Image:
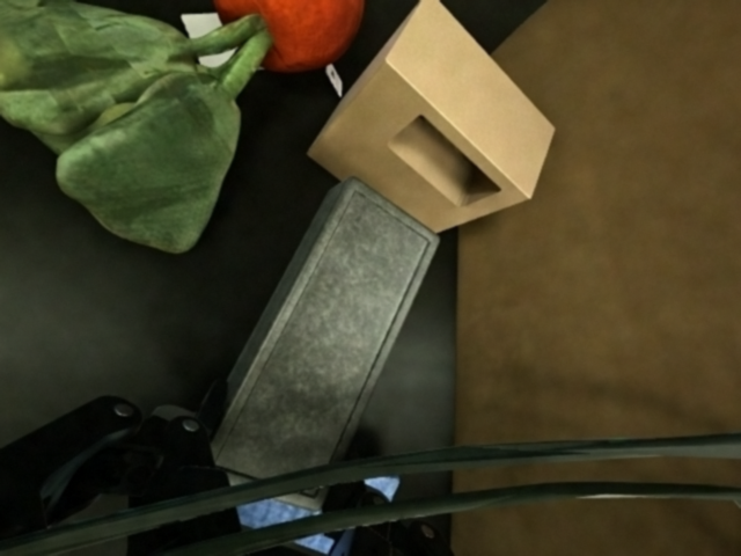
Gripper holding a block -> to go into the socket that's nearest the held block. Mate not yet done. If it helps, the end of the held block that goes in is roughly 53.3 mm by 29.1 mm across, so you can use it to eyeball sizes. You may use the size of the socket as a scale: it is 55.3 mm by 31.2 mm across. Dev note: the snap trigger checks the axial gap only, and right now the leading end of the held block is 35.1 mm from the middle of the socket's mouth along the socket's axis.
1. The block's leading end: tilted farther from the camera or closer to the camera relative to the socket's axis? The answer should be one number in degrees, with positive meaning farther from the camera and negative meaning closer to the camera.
-7.9

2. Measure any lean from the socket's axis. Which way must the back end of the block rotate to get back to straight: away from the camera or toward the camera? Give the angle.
Toward the camera, 7.9°

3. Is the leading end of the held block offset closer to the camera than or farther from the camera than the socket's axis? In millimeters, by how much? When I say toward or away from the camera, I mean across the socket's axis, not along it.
4 mm farther

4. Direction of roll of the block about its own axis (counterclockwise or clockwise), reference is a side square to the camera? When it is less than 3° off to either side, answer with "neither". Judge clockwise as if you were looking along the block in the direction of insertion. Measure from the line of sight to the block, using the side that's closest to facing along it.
Clockwise

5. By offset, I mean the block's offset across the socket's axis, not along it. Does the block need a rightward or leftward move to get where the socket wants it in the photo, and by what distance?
Rightward, 16 mm
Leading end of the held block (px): [385, 211]
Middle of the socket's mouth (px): [442, 166]
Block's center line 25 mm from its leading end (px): [363, 257]
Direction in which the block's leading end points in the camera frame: [0.42, -0.88, 0.23]
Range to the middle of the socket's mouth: 20.5 cm
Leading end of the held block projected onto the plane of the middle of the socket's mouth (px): [412, 158]
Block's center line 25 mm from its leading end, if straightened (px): [363, 254]
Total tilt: 7.9°
